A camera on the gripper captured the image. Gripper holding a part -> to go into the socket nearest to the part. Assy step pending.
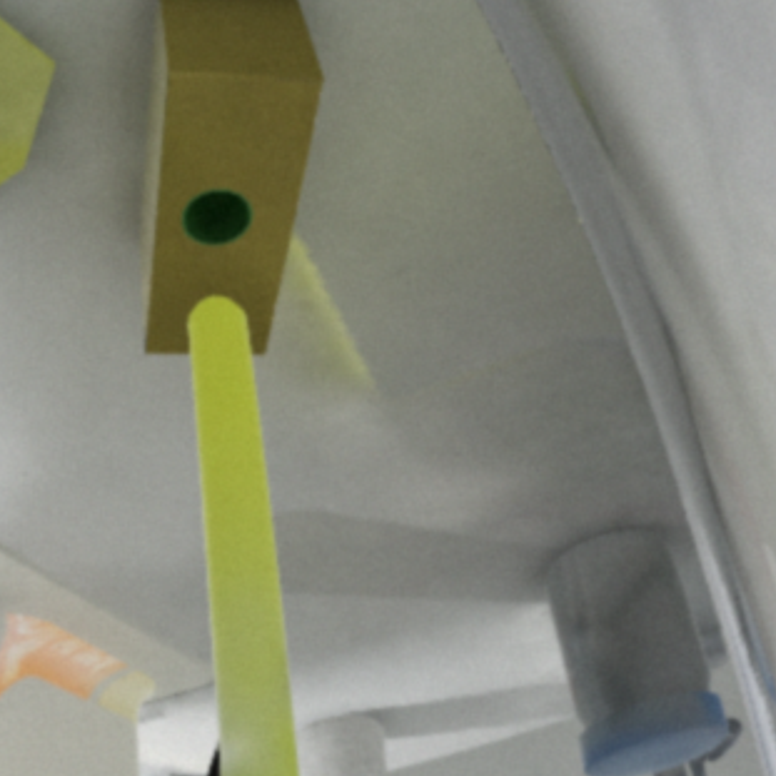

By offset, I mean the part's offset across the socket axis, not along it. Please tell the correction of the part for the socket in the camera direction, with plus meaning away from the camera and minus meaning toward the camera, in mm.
-4.2 mm

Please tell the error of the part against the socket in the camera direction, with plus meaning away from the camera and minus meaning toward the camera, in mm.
+4.2 mm

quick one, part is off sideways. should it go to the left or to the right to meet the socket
to the right

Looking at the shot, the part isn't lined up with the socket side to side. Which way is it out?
Left

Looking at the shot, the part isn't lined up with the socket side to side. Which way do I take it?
Right
